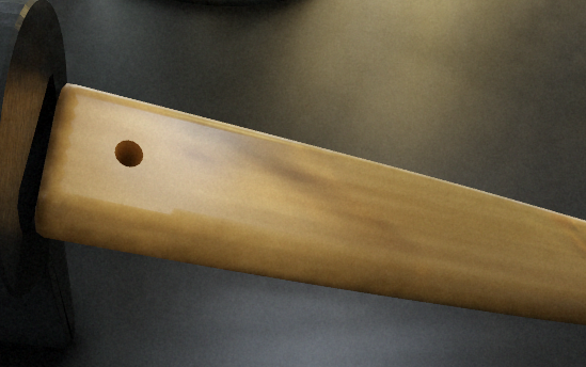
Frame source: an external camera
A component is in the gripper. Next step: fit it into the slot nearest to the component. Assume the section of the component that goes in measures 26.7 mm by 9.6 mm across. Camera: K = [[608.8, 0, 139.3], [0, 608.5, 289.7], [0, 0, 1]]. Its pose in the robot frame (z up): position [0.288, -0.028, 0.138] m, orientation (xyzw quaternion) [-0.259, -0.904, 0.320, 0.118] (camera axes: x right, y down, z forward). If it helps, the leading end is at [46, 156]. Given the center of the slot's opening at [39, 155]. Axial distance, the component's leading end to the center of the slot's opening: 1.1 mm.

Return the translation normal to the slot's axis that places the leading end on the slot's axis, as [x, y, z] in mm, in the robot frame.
[0.0, 0.0, 0.0]

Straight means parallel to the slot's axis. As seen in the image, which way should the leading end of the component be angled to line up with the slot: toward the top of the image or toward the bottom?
bottom

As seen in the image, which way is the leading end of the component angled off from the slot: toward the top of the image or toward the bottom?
top

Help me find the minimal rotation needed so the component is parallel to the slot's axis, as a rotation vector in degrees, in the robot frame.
[6, 7, -5]

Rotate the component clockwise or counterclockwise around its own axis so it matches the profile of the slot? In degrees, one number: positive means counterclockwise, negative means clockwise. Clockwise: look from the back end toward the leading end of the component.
0.8

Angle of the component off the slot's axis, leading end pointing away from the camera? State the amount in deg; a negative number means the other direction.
-9.4
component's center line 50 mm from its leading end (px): [337, 212]
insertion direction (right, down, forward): [-0.99, -0.12, 0.04]
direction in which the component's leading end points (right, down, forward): [-0.98, -0.16, -0.13]
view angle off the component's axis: 87.1°
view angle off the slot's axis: 77.1°
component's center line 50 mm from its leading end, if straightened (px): [359, 192]
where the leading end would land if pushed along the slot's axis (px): [39, 155]
